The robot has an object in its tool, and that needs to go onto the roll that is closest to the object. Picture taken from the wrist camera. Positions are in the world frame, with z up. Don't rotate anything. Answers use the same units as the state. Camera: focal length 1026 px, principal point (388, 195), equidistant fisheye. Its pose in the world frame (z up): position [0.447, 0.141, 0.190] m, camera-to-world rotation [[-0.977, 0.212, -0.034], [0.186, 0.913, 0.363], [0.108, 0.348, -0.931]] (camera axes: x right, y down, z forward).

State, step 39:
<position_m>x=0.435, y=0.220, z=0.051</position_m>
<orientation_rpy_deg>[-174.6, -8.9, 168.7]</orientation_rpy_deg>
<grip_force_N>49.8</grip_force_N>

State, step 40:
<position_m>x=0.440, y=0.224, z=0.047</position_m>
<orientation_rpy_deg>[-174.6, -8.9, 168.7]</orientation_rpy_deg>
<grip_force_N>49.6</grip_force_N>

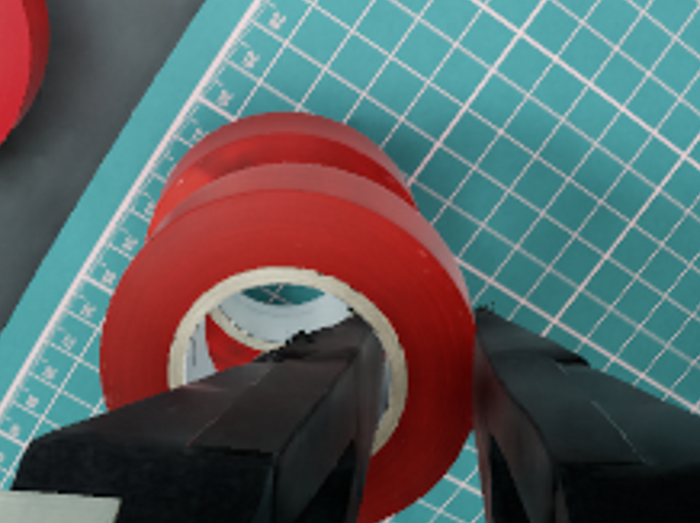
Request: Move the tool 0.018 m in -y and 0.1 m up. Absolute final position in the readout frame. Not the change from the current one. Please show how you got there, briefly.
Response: Now at x=0.440, y=0.224, z=0.047
Move by x=0.000, y=-0.018, z=0.100
x: 0.440 + 0.000 = 0.440
y: 0.224 - 0.018 = 0.206
z: 0.047 + 0.100 = 0.147
So: x=0.440, y=0.206, z=0.147
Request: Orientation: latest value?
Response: [-174.6, -8.9, 168.7]
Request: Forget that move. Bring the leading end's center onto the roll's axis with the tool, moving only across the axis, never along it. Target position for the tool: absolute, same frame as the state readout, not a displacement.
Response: x=0.443, y=0.230, z=0.047
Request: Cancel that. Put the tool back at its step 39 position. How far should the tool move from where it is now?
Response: x=-0.005, y=-0.004, z=0.004
